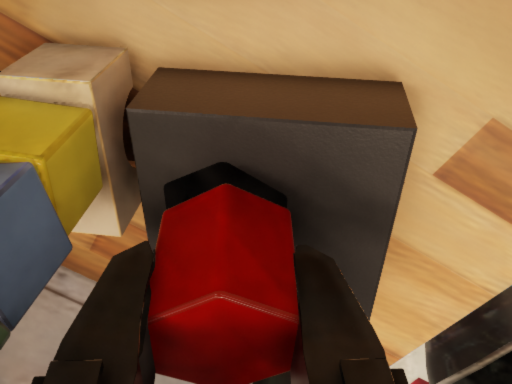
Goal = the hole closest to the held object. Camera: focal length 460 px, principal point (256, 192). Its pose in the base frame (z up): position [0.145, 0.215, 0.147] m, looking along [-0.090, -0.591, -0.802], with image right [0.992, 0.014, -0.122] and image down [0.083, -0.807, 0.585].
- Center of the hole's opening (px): (225, 218)
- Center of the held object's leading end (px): (227, 235)
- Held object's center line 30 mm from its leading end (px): (227, 316)
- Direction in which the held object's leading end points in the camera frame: [-0.05, -0.64, 0.77]
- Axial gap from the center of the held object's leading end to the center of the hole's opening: 9.0 mm
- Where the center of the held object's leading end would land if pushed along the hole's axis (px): (232, 217)
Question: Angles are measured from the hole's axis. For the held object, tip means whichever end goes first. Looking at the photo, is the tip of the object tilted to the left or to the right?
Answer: To the left.
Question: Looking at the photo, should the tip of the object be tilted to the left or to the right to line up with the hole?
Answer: To the right.
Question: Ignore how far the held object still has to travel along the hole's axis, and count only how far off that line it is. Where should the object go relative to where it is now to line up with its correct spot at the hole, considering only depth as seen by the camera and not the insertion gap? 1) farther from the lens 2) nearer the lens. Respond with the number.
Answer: 1
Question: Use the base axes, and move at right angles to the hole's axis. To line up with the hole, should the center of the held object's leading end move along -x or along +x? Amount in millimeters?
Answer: -x, 2.4 mm
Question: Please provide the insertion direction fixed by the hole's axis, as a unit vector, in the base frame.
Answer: [0.00, 0.00, -1.00]
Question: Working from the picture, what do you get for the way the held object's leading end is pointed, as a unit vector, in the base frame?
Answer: [-0.17, 0.06, -0.98]
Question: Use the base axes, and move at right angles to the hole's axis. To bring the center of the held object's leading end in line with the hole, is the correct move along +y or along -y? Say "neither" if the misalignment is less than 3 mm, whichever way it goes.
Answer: neither
